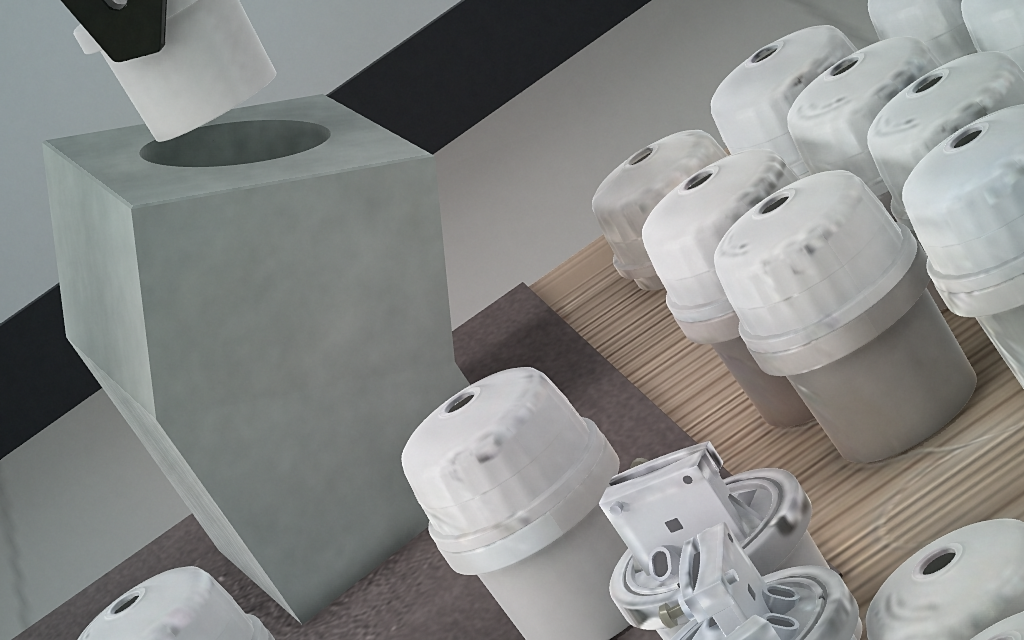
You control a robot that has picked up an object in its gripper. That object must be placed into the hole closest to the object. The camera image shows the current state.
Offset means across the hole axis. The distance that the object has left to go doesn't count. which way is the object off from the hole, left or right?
left
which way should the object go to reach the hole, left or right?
right
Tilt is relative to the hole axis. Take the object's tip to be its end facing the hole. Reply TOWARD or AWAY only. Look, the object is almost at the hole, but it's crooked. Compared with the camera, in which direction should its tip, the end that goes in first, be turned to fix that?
AWAY
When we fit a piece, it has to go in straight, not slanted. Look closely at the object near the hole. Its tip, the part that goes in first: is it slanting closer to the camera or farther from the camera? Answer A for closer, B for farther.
A
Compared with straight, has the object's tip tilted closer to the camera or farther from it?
Closer to the camera.
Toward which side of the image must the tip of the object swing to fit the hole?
Left
